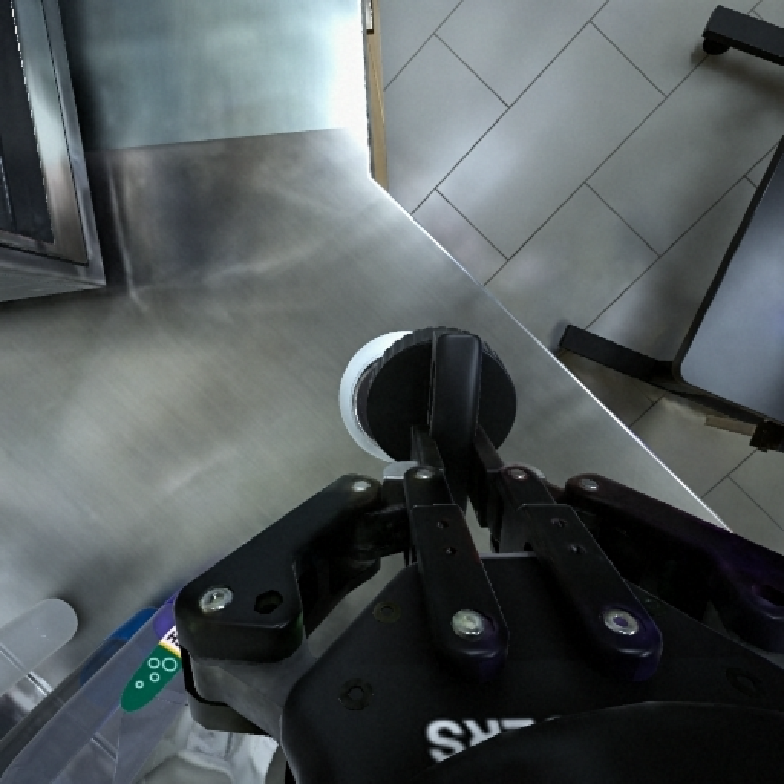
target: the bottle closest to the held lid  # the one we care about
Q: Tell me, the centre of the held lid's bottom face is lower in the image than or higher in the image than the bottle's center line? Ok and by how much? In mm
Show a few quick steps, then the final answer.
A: Leading end at (437, 393), bottle at (402, 405)
Gap along the axis ≈ 39.9 mm
Pushed straight on, it lands at (435, 386)
Its miss has a component of 19.1 px toward the top of the picture
Scale that way ≈ 1.69 px/mm
Offset = 19.1 / 1.69 = 11.3 mm
Answer: higher, 11.3 mm

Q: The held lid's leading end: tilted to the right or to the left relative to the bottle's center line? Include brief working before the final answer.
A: Leading end at (437, 393)
50 mm back along its center line: (447, 445)
If it were straight, that would be at (441, 405)
The difference has a component of 7.0 px to the right
At about 2.6 px/mm, that's 7.0 / 2.6 = 2.7 mm
Its back end leans asin(2.7 / 50) = 3° that way, so its leading end points to the left
Answer: left

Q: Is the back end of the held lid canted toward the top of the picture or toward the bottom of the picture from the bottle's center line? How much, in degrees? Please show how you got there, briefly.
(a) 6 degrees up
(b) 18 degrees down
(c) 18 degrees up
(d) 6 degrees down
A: Leading end at (437, 393)
50 mm back along its center line: (447, 445)
If it were straight, that would be at (441, 405)
The difference has a component of 40.3 px toward the bottom of the picture
At about 2.55 px/mm, that's 40.3 / 2.55 = 15.8 mm
Its back end leans asin(15.8 / 50) = 18° that way, so its leading end points toward the top of the picture
Answer: b

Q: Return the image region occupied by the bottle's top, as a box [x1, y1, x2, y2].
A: [352, 355, 452, 454]

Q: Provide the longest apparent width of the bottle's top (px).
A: 101 px

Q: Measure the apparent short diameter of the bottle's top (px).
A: 98 px

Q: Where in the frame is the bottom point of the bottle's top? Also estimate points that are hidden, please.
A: (402, 455)

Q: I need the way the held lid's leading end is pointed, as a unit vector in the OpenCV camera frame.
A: [0.02, -0.40, 0.91]
